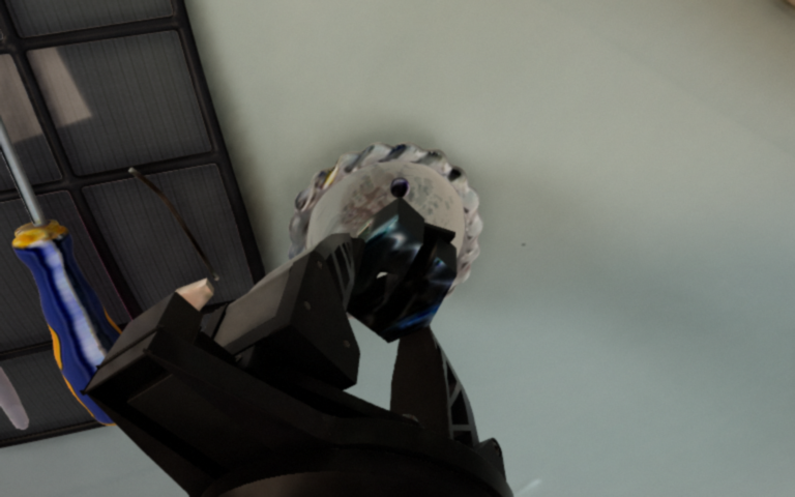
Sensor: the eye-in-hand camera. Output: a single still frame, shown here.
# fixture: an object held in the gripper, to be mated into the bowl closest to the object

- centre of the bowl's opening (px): [388, 240]
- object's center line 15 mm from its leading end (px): [394, 284]
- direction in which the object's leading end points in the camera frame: [0.09, -0.57, 0.82]
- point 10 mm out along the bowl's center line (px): [391, 250]
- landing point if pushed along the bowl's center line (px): [390, 240]
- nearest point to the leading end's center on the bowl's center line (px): [395, 262]
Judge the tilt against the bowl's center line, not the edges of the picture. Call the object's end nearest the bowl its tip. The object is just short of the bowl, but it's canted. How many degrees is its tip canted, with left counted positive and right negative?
-16°
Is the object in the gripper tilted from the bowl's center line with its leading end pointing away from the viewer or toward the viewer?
toward
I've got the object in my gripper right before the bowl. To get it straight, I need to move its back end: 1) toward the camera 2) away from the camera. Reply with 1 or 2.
1
